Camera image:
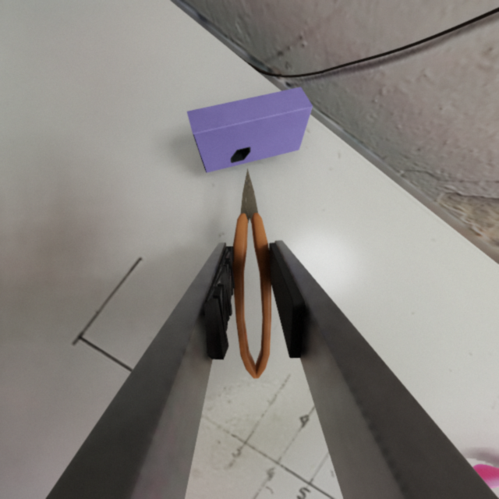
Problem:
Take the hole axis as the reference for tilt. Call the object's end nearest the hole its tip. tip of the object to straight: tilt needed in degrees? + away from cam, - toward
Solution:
+8°
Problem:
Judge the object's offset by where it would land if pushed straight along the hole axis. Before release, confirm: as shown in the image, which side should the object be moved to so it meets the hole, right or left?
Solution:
Left
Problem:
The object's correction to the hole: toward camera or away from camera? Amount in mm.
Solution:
Away from camera, 1.3 mm.
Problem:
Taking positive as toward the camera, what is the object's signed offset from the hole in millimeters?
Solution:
+1.3 mm
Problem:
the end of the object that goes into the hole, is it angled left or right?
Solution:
right
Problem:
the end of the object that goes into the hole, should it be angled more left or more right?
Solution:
left
